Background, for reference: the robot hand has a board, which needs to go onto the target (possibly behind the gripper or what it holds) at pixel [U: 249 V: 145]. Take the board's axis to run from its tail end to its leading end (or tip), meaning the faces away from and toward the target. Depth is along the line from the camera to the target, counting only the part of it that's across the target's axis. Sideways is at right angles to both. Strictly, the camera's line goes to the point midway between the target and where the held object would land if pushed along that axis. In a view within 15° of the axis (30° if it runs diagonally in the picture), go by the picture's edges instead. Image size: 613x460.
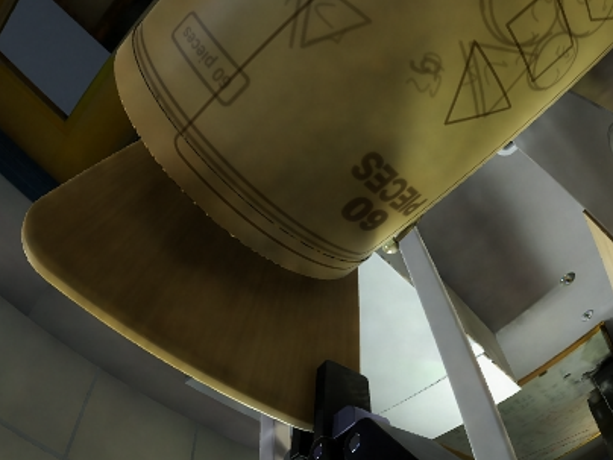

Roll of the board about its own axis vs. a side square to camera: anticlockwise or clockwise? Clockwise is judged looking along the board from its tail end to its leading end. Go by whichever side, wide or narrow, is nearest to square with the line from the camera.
Clockwise

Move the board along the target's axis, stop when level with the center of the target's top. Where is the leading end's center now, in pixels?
x=278, y=180

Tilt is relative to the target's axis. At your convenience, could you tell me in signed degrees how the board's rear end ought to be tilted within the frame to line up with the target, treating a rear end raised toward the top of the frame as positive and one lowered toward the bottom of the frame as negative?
+13°

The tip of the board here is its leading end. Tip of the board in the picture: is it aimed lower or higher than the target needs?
higher

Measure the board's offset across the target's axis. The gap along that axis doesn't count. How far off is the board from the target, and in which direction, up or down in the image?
25.2 mm down

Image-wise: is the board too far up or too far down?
Too far down

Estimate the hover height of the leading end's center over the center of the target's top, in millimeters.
21.2

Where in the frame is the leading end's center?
x=252, y=203

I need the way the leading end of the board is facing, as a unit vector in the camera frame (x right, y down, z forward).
[0.54, -0.76, -0.37]

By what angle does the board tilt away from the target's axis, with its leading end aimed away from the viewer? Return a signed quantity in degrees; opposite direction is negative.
-1

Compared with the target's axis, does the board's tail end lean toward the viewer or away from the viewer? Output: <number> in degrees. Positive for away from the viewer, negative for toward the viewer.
1

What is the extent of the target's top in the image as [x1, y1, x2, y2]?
[112, 38, 354, 279]

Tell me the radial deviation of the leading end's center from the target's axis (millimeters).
25.9
